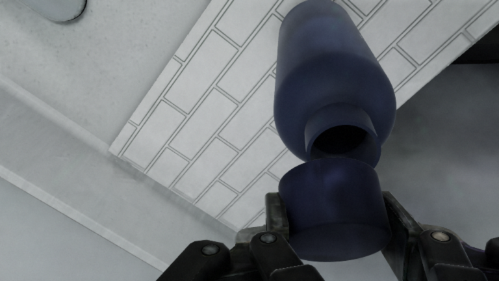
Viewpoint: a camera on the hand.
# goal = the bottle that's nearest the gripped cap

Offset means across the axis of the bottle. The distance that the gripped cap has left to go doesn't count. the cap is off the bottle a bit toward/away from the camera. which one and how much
toward, 5 mm
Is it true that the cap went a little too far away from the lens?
No
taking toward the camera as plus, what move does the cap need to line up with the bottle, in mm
-5 mm
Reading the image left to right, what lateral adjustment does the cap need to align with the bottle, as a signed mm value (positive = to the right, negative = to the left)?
+10 mm
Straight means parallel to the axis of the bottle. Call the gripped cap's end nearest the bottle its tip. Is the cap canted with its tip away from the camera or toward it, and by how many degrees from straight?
Tip toward the camera, 24°
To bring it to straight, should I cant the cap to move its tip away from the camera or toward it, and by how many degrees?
Tip away from the camera, 24°
